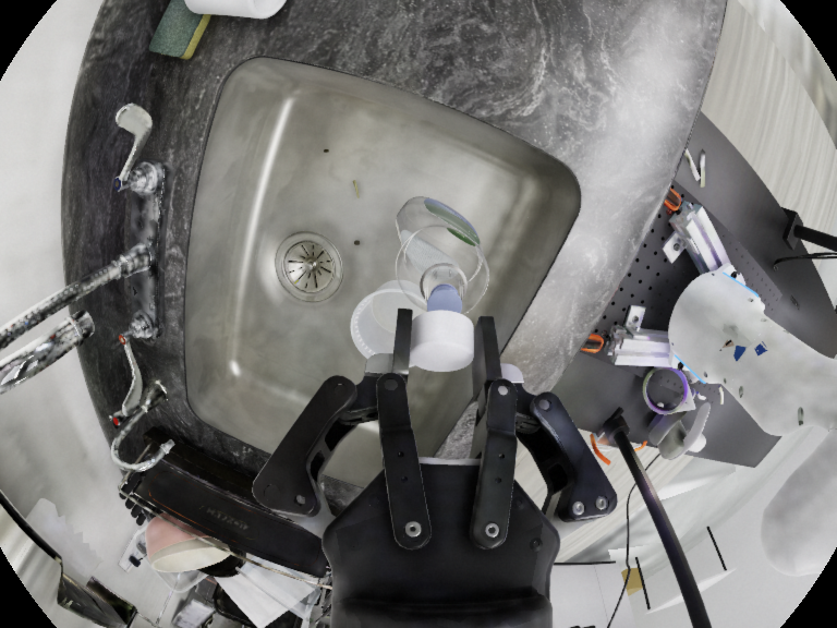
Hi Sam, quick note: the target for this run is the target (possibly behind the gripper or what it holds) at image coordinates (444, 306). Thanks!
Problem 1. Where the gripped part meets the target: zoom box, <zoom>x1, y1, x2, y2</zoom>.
<zoom>380, 270, 490, 380</zoom>
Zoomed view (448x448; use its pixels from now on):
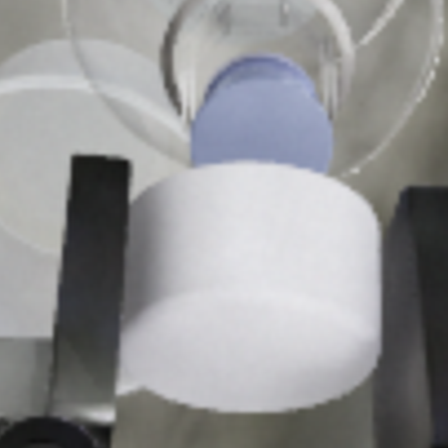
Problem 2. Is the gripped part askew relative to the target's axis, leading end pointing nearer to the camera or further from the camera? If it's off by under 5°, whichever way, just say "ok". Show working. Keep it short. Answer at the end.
Leading end at (249, 233)
10 mm back along its center line: (248, 304)
If it were straight, that would be at (250, 273)
The difference has a component of 37.4 px further from the camera
At about 7.29 px/mm, that's 37.4 / 7.29 = 5.1 mm
Its rear end leans asin(5.1 / 10) = 31° that way, so its leading end points nearer to the camera
Answer: Nearer
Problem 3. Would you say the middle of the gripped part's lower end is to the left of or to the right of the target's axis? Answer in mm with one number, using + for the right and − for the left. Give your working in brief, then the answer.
Leading end at (249, 233), target at (261, 145)
Gap along the axis ≈ 27.3 mm
Pushed straight on, it lands at (247, 144)
Its miss has a component of 14.0 px to the left
Scale that way ≈ 7.03 px/mm
Offset = 14.0 / 7.03 = 2.0 mm
Answer: -2.0
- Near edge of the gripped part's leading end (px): (242, 160)
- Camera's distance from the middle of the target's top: 19.1 cm
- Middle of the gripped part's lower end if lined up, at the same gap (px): (265, 235)
